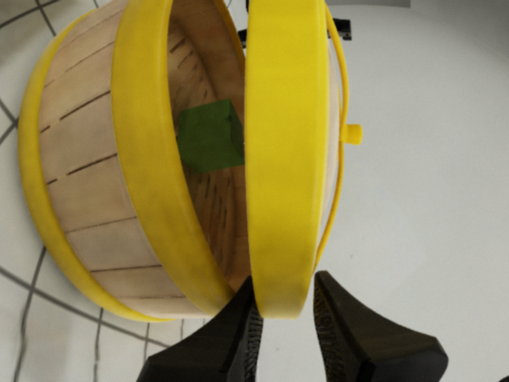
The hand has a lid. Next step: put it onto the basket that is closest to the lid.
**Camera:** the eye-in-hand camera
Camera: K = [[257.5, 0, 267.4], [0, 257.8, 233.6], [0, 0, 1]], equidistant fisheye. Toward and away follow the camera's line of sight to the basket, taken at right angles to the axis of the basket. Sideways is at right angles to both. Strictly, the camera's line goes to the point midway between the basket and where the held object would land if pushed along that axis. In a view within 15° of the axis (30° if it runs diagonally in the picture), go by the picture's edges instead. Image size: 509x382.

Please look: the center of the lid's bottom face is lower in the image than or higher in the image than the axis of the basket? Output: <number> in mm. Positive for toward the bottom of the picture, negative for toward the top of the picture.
-0.9
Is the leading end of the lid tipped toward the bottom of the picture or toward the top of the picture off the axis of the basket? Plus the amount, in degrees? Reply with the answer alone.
Up, 10°
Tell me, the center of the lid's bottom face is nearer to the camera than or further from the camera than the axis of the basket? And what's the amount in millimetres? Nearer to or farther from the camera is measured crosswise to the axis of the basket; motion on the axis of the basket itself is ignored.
Can't tell exactly from this view: probably between 13.0 mm nearer and 3.0 mm further. I'd look again from closer, or from another side.
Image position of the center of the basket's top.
(246, 136)
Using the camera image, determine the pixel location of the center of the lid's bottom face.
(276, 129)
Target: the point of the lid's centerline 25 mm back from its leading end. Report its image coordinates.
(316, 131)
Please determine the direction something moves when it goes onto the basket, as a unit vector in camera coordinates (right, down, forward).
[-0.98, 0.12, 0.14]
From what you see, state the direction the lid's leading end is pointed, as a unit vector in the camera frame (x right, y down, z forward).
[-0.99, -0.05, 0.09]
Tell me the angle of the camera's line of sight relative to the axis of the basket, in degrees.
80°
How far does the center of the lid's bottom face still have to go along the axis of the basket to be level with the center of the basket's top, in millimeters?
19.7 mm
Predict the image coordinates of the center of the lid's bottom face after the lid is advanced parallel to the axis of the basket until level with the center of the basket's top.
(245, 135)
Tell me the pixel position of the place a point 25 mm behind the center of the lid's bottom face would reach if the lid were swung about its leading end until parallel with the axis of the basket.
(316, 124)
